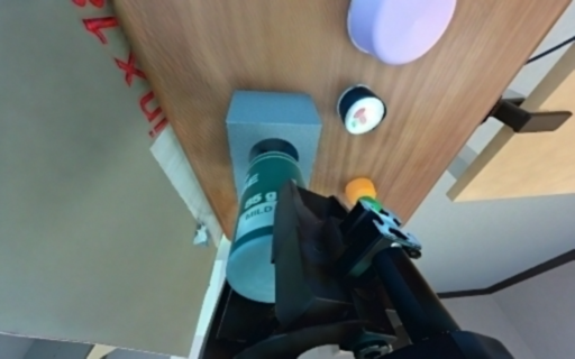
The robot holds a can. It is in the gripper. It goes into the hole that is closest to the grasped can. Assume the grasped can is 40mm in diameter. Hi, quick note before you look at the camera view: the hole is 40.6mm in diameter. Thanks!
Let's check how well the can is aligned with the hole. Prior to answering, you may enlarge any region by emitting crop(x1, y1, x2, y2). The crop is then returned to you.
crop(220, 110, 360, 250)
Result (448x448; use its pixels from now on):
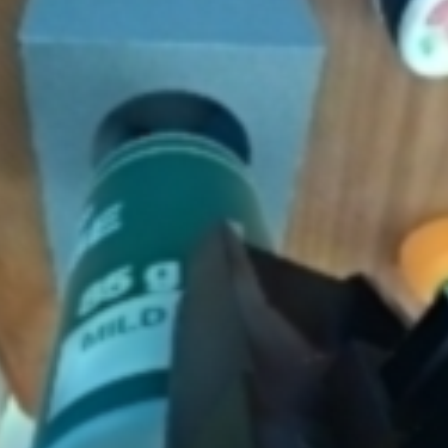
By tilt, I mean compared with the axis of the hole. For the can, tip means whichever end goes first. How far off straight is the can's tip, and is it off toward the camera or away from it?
15.0°, away from the camera
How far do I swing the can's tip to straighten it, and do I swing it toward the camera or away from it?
15.0°, toward the camera
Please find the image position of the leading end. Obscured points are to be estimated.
(172, 214)
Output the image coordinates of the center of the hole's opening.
(171, 158)
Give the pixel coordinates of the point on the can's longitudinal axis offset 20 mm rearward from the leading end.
(175, 263)
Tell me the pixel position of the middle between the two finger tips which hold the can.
(186, 391)
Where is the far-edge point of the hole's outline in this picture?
(173, 215)
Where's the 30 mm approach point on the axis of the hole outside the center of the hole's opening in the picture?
(174, 244)
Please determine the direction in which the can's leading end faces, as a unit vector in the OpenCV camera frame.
[-0.08, -0.50, 0.86]
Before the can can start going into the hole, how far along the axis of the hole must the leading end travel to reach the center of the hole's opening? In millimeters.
23 mm
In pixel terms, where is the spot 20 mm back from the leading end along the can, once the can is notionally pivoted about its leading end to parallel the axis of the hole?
(175, 282)
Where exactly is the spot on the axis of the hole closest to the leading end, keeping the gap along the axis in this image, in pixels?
(173, 221)
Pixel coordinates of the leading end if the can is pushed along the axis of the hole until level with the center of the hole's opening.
(170, 151)
